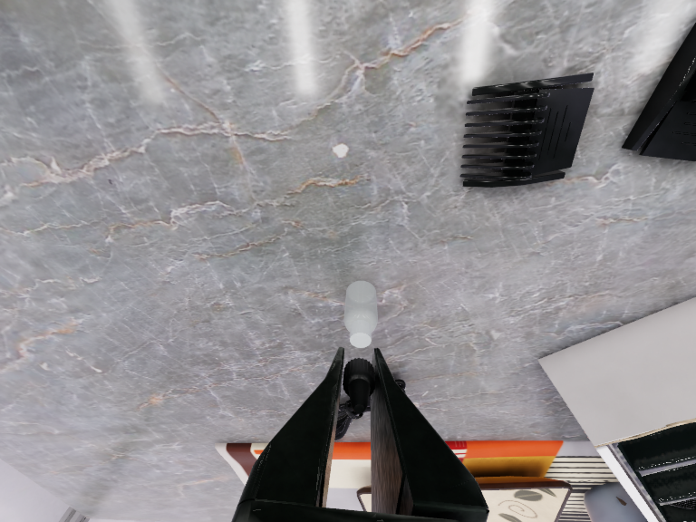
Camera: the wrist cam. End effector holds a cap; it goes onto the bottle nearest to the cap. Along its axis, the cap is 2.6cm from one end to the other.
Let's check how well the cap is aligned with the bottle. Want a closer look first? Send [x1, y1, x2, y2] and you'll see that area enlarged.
[290, 320, 440, 470]
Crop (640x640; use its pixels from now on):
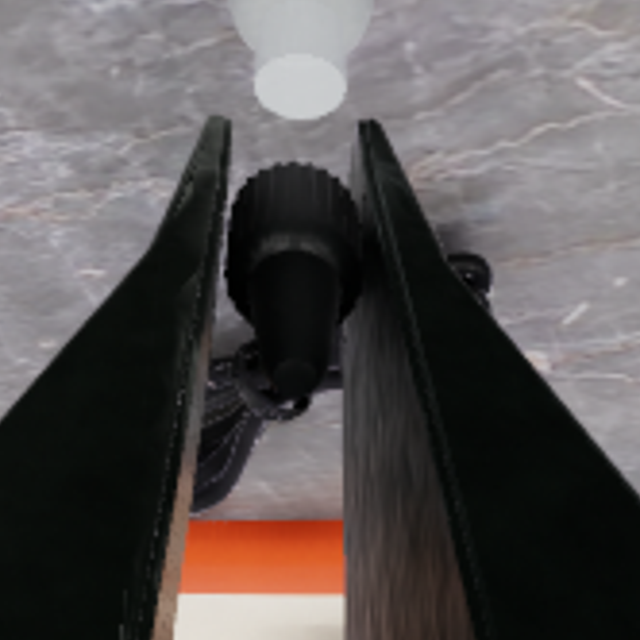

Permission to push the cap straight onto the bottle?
Not yet. Tilt the cap's tail end 19° away from the viewer, pivoting on its leading end. Shift the cap 0.5 mm to the right and 4.1 mm toward the viewer. Then push it straight on.

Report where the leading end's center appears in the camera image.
[293, 218]

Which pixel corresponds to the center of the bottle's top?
[300, 87]

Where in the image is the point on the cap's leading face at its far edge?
[293, 275]

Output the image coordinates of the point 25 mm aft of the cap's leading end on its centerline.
[294, 375]

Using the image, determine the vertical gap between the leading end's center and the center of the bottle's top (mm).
16.4 mm

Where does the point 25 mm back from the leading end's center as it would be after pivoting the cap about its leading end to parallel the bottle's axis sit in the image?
[290, 434]

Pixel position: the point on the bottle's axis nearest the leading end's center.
[298, 195]

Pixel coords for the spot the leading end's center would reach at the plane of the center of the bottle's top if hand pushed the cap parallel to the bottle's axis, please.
[295, 109]
